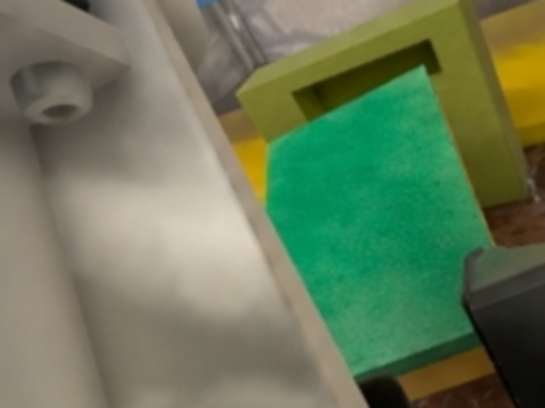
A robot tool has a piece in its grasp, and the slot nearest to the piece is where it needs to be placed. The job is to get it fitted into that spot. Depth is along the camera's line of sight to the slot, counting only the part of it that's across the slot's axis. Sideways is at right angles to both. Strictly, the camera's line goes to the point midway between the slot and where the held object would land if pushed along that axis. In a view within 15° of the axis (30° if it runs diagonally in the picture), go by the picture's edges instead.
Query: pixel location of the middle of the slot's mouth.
(366, 89)
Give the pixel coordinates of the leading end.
(354, 125)
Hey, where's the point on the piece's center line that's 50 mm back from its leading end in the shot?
(369, 208)
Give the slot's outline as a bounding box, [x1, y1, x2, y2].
[290, 37, 448, 133]
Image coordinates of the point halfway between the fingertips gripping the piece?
(387, 312)
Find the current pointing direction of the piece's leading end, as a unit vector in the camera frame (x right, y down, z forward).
[-0.11, -0.71, 0.70]
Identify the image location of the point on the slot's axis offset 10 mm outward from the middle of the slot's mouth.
(361, 99)
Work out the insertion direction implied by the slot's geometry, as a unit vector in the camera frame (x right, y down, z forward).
[0.22, -0.65, 0.72]
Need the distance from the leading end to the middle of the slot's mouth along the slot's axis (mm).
33.1 mm
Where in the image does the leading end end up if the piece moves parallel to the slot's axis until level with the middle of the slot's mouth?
(372, 88)
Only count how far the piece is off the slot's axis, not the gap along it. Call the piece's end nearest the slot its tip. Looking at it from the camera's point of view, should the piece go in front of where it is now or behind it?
behind
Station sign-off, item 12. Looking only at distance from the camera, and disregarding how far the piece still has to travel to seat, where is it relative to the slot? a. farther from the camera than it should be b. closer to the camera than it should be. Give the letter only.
b
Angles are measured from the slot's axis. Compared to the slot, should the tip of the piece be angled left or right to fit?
Right.
